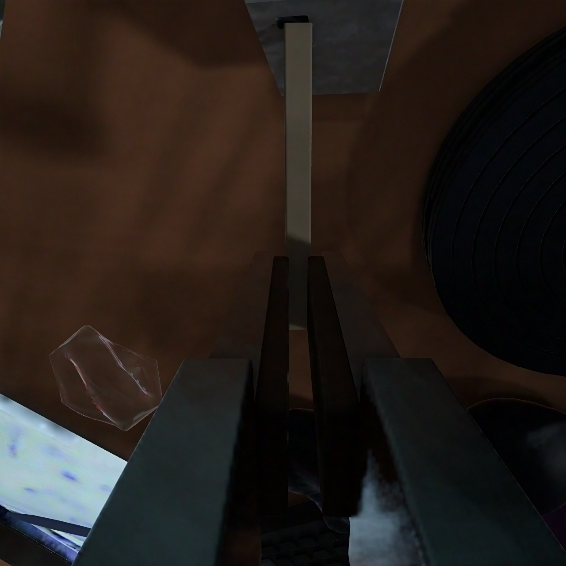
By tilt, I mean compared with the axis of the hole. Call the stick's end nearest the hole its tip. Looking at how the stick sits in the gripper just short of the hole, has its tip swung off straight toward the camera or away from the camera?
Its tip has swung 8.1° toward the camera.
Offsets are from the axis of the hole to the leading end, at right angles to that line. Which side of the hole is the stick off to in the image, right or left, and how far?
Right, 0.9 mm
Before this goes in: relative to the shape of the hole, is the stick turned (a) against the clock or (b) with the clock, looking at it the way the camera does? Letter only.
b
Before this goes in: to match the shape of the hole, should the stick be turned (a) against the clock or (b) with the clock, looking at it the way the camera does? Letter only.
a
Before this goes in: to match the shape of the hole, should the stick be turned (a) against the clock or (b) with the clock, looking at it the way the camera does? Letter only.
a
